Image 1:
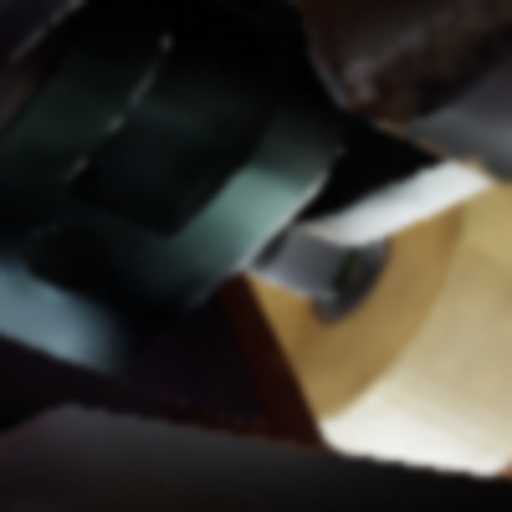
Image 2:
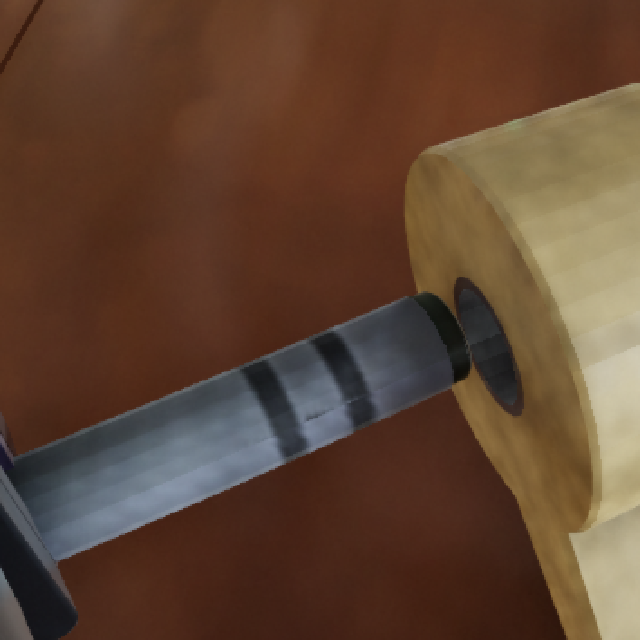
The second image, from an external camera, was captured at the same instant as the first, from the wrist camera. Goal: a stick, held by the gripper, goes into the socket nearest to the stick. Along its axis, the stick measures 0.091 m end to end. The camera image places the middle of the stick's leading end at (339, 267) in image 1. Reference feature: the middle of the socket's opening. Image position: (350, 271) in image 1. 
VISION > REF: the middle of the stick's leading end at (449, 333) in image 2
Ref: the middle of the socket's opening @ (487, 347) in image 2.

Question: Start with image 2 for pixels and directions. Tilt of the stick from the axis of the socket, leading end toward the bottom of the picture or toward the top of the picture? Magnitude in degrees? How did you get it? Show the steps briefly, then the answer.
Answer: Leading end at (449, 333)
30 mm back along its center line: (87, 488)
If it were straight, that would be at (81, 467)
The difference has a component of 22.9 px toward the bottom of the picture
At about 14.08 px/mm, that's 22.9 / 14.08 = 1.6 mm
Its tail end leans asin(1.6 / 30) = 3° that way, so its leading end points toward the top of the picture
Final answer: 3 degrees up
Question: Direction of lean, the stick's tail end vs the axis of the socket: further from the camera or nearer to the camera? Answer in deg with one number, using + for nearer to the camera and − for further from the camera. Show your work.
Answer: If it were straight, the stick would be seen about 75° from end-on
It's seen about 70° from end-on
Its tail end leans 75 - 70 = 5° nearer to the camera, so its leading end points further from the camera
Final answer: 5
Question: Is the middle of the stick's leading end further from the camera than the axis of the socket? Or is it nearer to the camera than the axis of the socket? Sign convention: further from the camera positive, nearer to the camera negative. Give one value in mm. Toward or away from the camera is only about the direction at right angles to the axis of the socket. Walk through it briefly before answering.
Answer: Image 2: leading end at (449, 333), socket at (487, 347)
Image 1: leading end at (339, 267), socket at (350, 271)
Let g be the gap along the axis, d the offset away from image 2's camera, and s the offset downward in image 2
s ≈ -2.1 mm
In image 2 it looks 2.3 mm out along the axis: 0.96 g + 0.28 d = 2.3
In image 1 it looks 0.2 mm across the axis (down is positive): -0.78 d + 0.63 s = 0.2
Solving: g = 3.0 mm, d = -2.0 mm
Final answer: -2.0
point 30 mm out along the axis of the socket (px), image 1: (107, 133)
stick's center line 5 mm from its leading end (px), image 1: (298, 250)
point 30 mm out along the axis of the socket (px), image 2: (130, 480)
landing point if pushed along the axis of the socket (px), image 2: (483, 319)
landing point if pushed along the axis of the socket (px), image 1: (362, 280)
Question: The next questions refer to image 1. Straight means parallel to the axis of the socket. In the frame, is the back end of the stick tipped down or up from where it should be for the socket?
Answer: down
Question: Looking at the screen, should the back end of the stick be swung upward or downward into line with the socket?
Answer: upward
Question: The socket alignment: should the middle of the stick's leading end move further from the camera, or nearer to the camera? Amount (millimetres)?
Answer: 2.9 mm further
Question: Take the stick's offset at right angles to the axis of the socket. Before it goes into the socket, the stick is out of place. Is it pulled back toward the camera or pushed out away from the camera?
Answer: Pulled back
